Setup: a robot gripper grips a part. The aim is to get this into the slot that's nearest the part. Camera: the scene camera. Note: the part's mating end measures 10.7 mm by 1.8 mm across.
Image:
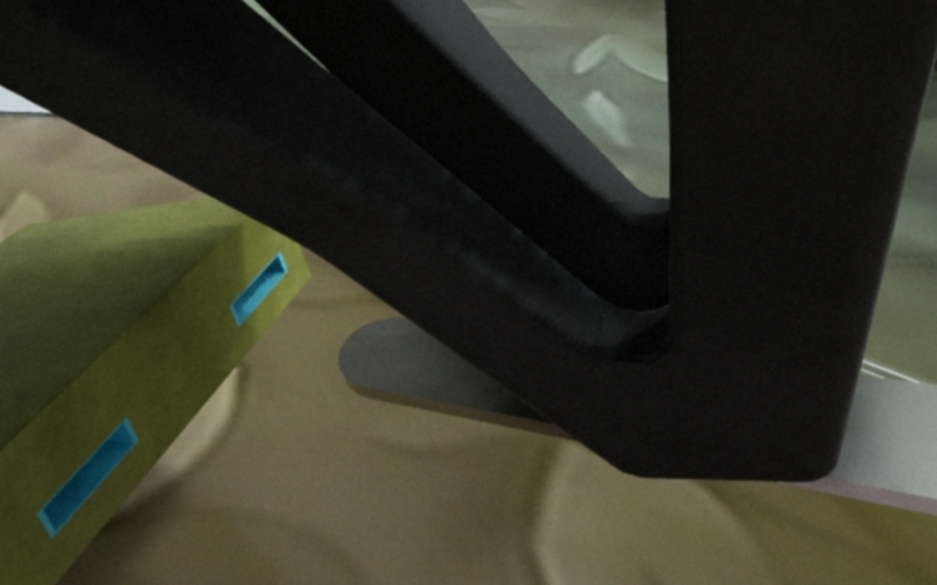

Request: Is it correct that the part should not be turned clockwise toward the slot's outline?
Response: No
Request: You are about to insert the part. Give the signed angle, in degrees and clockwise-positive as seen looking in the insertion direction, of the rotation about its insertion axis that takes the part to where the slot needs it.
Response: +9°
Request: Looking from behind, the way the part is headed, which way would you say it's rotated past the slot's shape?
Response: Counterclockwise.
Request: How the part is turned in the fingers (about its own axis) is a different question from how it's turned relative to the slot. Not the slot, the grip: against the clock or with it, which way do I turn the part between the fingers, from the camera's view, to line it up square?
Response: with
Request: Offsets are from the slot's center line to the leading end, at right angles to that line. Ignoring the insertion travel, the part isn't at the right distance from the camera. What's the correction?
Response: Bring it closer to the camera.
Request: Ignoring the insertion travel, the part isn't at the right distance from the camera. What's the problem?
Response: It's too far from the camera.
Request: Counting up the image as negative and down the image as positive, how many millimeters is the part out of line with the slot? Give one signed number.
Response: +7.6 mm
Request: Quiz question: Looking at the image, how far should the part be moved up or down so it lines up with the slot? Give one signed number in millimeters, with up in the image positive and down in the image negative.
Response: +7.6 mm
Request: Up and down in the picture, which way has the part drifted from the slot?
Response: Down
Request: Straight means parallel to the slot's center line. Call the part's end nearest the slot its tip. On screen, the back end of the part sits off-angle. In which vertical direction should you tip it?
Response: Up
